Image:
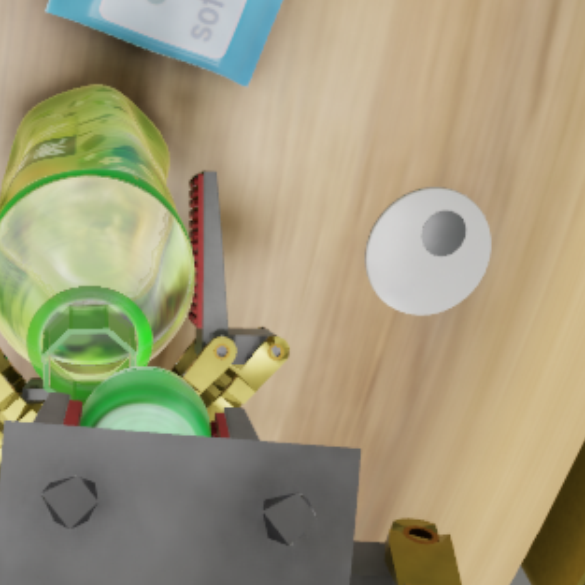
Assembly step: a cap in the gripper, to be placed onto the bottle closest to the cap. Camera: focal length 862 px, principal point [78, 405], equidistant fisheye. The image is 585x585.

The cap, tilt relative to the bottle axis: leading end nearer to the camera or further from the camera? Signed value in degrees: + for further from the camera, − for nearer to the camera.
9

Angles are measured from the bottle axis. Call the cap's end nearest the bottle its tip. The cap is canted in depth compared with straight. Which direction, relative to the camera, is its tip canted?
Away from the camera

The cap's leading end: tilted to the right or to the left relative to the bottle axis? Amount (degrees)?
right, 4 degrees

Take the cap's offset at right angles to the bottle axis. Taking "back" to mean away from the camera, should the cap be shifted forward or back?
forward

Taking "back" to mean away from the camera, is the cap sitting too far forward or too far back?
too far back
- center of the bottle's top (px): [89, 370]
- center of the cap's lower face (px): [145, 422]
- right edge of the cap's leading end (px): [205, 420]
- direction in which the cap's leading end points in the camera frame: [0.09, -0.38, 0.92]
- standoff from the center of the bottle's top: 13 mm
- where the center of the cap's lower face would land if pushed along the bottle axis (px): [141, 393]
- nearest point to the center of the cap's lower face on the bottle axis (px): [90, 398]
